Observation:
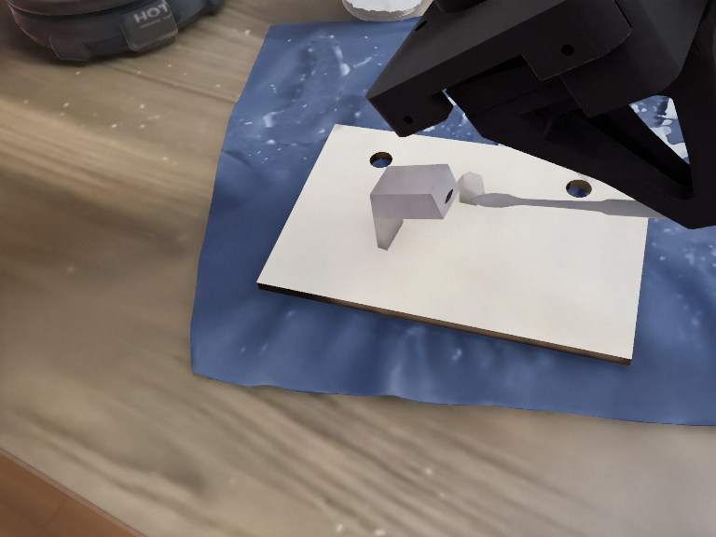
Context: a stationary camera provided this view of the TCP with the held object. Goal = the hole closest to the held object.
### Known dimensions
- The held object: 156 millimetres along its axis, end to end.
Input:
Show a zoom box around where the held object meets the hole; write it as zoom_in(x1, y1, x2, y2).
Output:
zoom_in(420, 120, 560, 260)
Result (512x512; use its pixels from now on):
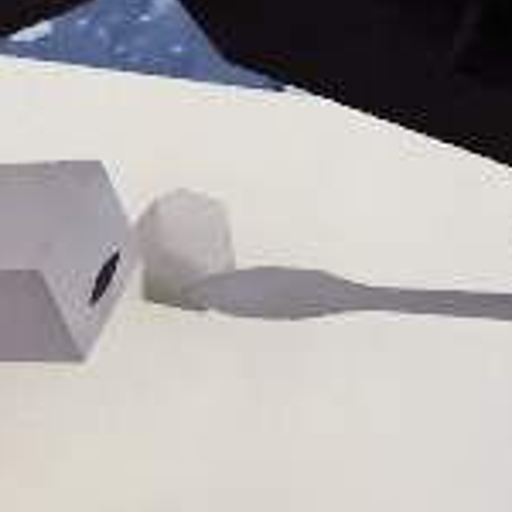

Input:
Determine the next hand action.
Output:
Tilt the held object's back end 3.8° up in the image and 2.4° closer to the camera, pivoting on its leading end. Shift the held object 0.9 mm up in the image and 1.9 mm farther from the camera. Then push it straight in.
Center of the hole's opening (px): [104, 278]
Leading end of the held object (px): [177, 287]
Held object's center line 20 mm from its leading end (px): [365, 299]
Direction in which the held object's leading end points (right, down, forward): [-0.82, -0.12, 0.57]
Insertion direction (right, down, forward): [-0.79, -0.05, 0.61]
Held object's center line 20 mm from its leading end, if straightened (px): [362, 285]
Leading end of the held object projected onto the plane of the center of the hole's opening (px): [94, 287]
